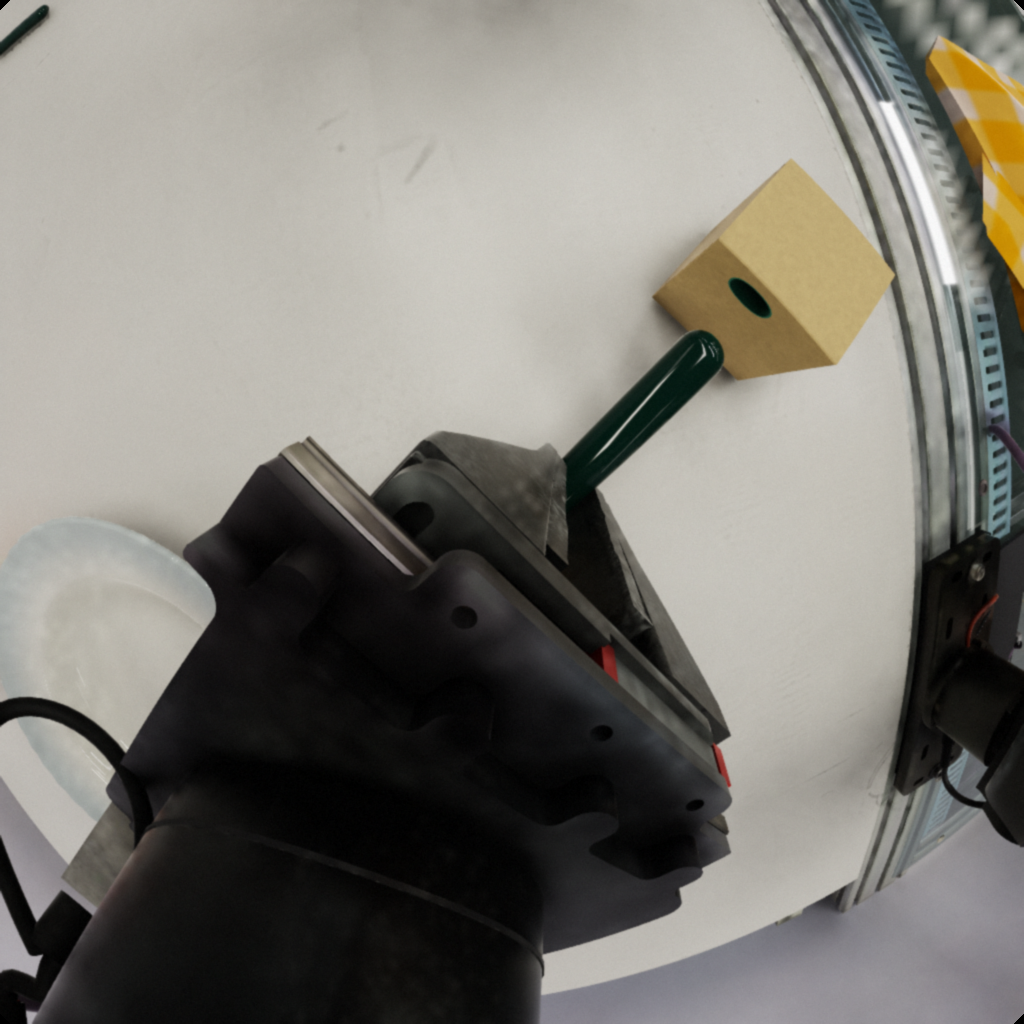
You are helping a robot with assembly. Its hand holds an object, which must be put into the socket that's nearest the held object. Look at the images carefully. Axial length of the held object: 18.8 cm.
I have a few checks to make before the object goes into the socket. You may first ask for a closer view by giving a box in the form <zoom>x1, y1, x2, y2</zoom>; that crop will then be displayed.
<zoom>530, 180, 840, 490</zoom>
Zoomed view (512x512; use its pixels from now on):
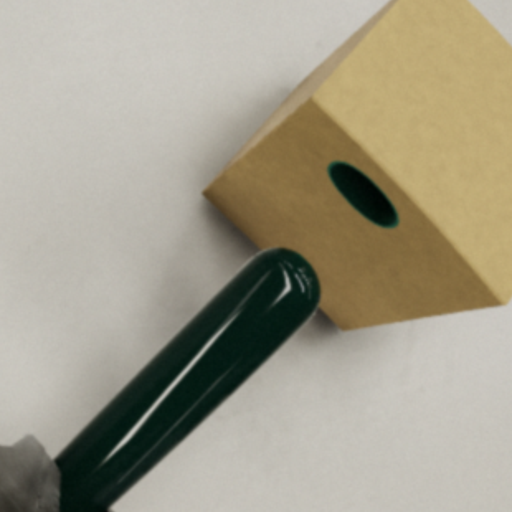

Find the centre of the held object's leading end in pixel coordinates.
[305, 264]

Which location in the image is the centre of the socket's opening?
[363, 195]

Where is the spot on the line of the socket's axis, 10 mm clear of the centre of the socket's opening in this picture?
[333, 231]

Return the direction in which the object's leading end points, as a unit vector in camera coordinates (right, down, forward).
[0.71, -0.69, -0.15]

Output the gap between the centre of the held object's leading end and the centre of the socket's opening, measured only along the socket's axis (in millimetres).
20

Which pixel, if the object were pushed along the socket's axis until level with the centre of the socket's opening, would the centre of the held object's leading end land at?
[367, 188]

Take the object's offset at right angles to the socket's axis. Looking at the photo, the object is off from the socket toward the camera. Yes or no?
Yes

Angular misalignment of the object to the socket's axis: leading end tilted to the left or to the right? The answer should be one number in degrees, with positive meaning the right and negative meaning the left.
5

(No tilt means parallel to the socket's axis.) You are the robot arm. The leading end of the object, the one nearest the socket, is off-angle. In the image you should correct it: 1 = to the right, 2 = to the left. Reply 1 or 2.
2

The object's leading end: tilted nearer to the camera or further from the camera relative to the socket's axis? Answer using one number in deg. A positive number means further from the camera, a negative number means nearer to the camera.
-1
